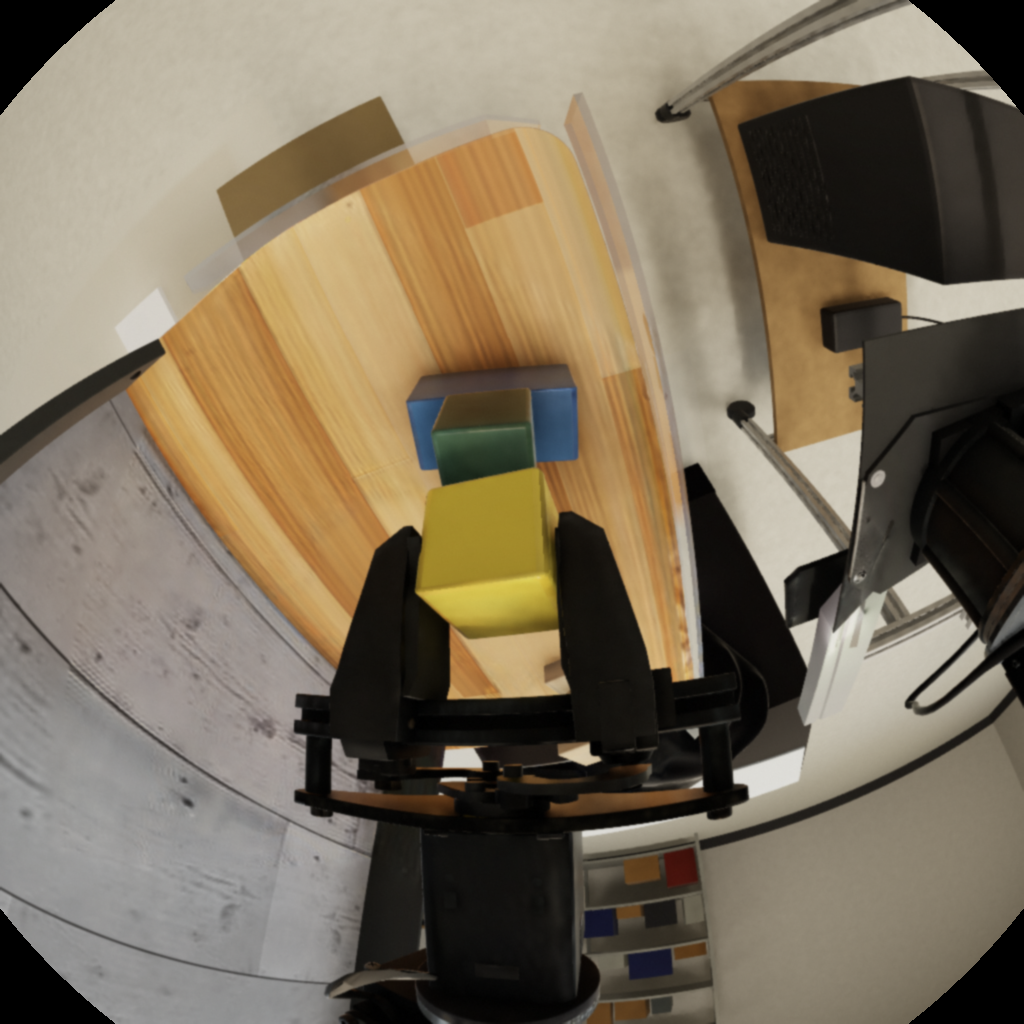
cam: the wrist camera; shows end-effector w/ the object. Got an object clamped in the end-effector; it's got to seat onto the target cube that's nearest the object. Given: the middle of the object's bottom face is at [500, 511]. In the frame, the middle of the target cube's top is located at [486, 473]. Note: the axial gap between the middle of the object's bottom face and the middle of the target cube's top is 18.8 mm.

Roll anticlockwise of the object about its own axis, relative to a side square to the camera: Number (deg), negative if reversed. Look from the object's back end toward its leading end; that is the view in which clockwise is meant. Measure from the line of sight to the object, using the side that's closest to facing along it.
18
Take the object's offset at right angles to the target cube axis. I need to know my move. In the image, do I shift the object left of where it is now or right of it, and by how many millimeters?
Left of it, 5.0 mm
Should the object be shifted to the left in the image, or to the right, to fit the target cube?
It should be shifted to the left.
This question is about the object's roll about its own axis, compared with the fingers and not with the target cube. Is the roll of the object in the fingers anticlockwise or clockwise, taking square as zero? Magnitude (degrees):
anticlockwise, 6 degrees
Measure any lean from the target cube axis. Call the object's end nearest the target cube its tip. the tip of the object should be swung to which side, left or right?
right
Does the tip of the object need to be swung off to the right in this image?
Yes.
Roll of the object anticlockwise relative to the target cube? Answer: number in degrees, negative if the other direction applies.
11
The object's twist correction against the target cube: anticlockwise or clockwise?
The twist correction is clockwise.
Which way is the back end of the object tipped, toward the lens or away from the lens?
Away from the lens
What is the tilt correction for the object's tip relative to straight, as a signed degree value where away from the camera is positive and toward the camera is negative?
+18°
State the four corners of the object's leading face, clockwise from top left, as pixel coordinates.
[424, 487], [541, 463], [566, 532], [468, 549]
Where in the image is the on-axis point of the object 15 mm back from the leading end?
[499, 561]
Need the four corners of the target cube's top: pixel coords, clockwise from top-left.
[429, 431], [530, 422], [538, 511], [447, 517]
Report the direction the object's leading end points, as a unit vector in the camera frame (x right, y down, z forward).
[-0.01, -0.81, 0.59]
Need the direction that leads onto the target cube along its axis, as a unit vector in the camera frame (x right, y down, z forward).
[0.02, -0.59, 0.81]
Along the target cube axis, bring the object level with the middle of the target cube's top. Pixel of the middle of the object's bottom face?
[502, 474]
